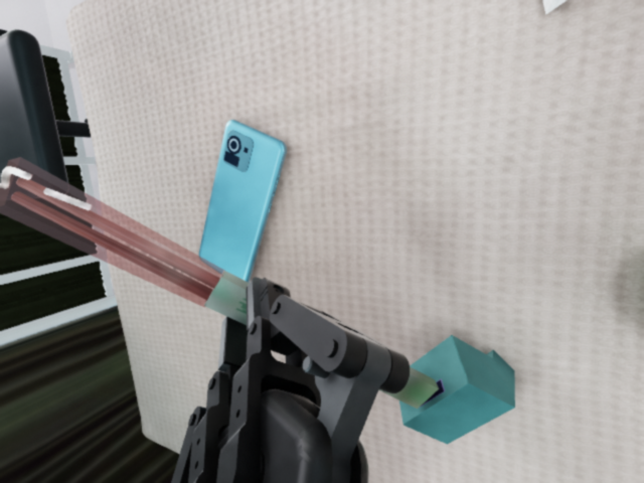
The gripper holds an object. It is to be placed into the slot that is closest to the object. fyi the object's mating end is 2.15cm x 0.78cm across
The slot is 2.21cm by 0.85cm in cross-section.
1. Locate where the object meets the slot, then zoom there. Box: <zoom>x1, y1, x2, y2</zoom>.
<zoom>390, 340, 500, 450</zoom>
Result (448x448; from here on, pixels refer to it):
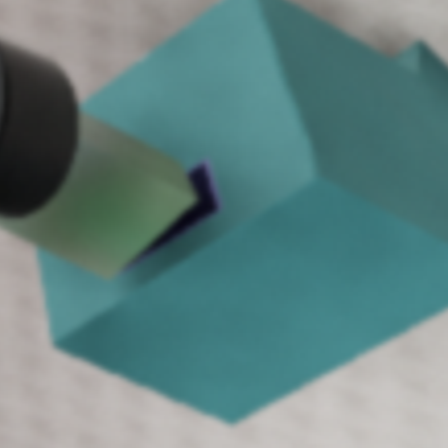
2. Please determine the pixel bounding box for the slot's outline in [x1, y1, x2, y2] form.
[111, 162, 217, 271]
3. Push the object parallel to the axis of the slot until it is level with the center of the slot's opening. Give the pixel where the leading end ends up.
[165, 231]
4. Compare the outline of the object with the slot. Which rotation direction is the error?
Counterclockwise
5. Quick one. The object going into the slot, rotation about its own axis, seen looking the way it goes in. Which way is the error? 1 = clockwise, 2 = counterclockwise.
2
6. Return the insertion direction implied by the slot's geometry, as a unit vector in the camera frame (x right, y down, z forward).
[0.82, 0.49, 0.29]
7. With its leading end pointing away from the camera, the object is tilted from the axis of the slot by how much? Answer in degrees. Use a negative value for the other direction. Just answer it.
0.0
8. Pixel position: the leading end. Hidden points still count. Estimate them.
[145, 221]
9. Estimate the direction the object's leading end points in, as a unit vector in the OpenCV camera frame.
[0.82, 0.49, 0.29]
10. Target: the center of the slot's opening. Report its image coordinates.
[162, 217]
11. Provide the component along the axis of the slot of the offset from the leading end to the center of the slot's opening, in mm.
4
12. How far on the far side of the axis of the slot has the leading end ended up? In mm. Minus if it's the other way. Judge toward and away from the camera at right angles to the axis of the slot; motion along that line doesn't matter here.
-2
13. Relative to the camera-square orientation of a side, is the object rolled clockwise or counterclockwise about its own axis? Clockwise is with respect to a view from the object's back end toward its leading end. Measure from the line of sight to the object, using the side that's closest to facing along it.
Clockwise
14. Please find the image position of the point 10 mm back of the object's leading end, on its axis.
[100, 199]
